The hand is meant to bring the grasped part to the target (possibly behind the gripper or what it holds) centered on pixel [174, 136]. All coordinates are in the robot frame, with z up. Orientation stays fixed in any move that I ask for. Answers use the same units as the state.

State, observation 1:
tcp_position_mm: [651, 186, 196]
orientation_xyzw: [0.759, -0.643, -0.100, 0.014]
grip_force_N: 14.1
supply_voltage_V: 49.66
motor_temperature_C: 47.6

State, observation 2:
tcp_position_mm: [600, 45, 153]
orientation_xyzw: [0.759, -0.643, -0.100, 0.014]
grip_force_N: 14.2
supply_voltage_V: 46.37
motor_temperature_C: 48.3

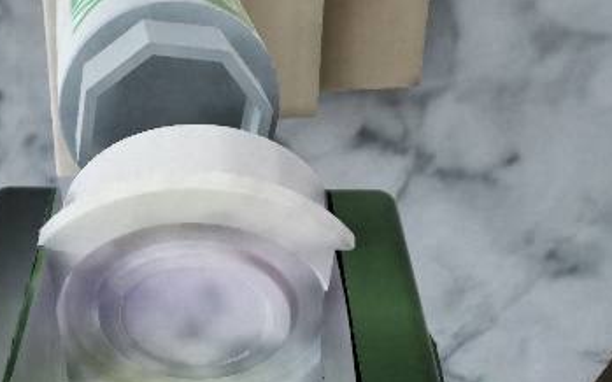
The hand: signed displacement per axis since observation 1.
[-51, -141, -43]
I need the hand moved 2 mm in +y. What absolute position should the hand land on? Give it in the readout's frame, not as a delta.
[600, 47, 153]
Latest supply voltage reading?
46.37 V
